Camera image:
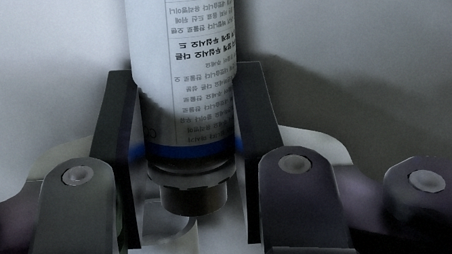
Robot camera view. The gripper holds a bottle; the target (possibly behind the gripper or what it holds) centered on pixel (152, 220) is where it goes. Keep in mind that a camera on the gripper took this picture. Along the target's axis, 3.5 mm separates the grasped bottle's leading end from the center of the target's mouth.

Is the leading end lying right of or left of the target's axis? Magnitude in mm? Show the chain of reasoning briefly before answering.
Leading end at (194, 199), target at (152, 220)
Gap along the axis ≈ 3.5 mm
Pushed straight in, it lands at (195, 212)
Its miss has a component of 43.2 px right
Scale that way ≈ 4.05 px/mm
Offset = 43.2 / 4.05 = 10.7 mm
So: Right, 10.7 mm
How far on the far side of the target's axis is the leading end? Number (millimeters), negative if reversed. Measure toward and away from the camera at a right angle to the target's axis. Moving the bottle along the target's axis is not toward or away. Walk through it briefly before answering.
Leading end at (194, 199), target at (152, 220)
Gap along the axis ≈ 3.5 mm
Pushed straight in, it lands at (195, 212)
Its miss has a component of 2.5 px away from the camera
Scale that way ≈ 2.13 px/mm
Offset = 2.5 / 2.13 = 1.2 mm
So: 1.2
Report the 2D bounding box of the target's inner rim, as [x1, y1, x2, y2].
[116, 201, 188, 241]
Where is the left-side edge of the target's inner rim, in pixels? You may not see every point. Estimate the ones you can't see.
(116, 224)
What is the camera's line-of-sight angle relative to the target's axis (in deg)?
59°
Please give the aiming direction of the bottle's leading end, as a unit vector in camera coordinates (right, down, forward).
[0.08, 0.96, 0.28]
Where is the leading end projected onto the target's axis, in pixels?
(151, 207)
